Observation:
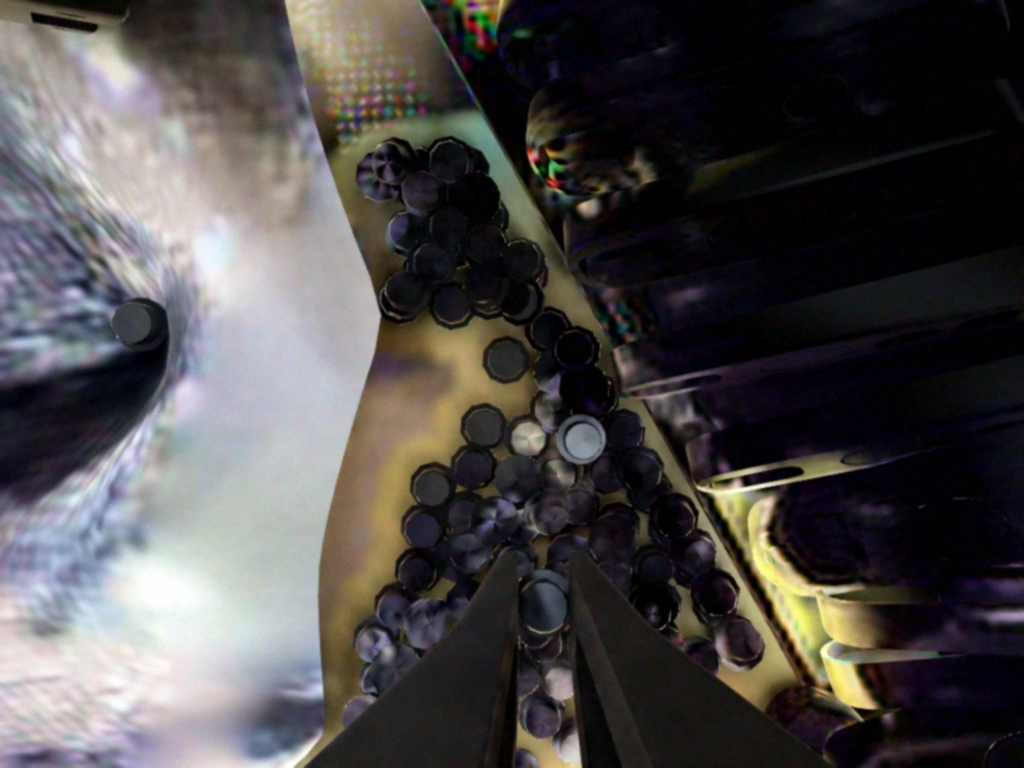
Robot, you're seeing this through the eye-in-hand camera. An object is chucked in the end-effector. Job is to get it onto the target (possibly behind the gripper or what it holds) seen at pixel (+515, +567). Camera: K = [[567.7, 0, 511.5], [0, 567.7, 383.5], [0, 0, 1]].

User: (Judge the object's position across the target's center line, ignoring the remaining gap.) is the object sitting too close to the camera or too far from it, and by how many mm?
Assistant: too close to the camera, 4.7 mm

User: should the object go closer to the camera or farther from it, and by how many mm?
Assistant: farther from the camera, 4.7 mm

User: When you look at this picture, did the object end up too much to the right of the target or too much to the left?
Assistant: right

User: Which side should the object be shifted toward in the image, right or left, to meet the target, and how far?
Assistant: Left, 4.9 mm

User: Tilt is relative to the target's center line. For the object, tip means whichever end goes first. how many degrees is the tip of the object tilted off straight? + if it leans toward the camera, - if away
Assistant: -13.2°

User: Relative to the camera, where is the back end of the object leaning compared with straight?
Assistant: Toward the camera

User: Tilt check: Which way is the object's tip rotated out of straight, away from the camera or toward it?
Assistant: The tip is rotated 13.2° away from the camera.
